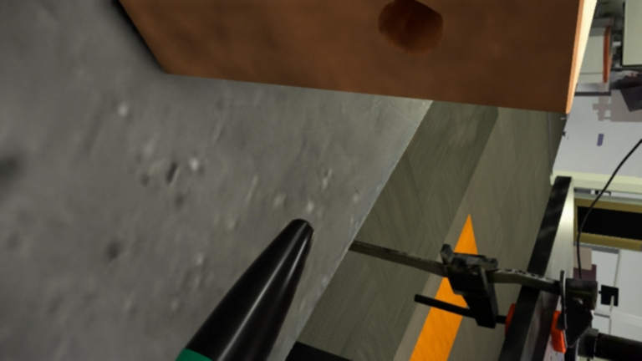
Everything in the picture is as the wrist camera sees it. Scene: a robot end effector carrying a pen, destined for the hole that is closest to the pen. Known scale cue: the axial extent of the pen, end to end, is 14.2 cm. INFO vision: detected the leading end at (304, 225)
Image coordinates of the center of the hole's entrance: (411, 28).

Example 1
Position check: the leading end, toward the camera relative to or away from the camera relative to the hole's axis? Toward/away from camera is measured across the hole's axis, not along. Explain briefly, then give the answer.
Leading end at (304, 225), hole at (411, 28)
Gap along the axis ≈ 34.5 mm
Pushed straight in, it lands at (389, 66)
Its miss has a component of 44.2 px away from the camera
Scale that way ≈ 4.55 px/mm
Offset = 44.2 / 4.55 = 9.7 mm
Final answer: away

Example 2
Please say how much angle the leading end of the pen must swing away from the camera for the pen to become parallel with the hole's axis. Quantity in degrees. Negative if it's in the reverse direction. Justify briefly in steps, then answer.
If it were straight, the pen would be seen about 66° from end-on
It's seen about 64° from end-on
Its tail end leans 66 - 64 = 2° toward the camera, so its leading end points away from the camera
Final answer: -2

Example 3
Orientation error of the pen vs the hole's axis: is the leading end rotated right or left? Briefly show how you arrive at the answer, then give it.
Leading end at (304, 225)
10 mm back along its center line: (269, 284)
If it were straight, that would be at (272, 286)
The difference has a component of 3.4 px left
At about 7.6 px/mm, that's 3.4 / 7.6 = 0.4 mm
Its tail end leans asin(0.4 / 10) = 2° that way, so its leading end points right
Final answer: right

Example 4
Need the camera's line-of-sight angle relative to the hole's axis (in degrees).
41°

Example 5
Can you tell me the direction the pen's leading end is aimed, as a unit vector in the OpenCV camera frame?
[0.45, -0.73, 0.52]

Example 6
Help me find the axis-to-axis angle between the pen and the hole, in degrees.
3°
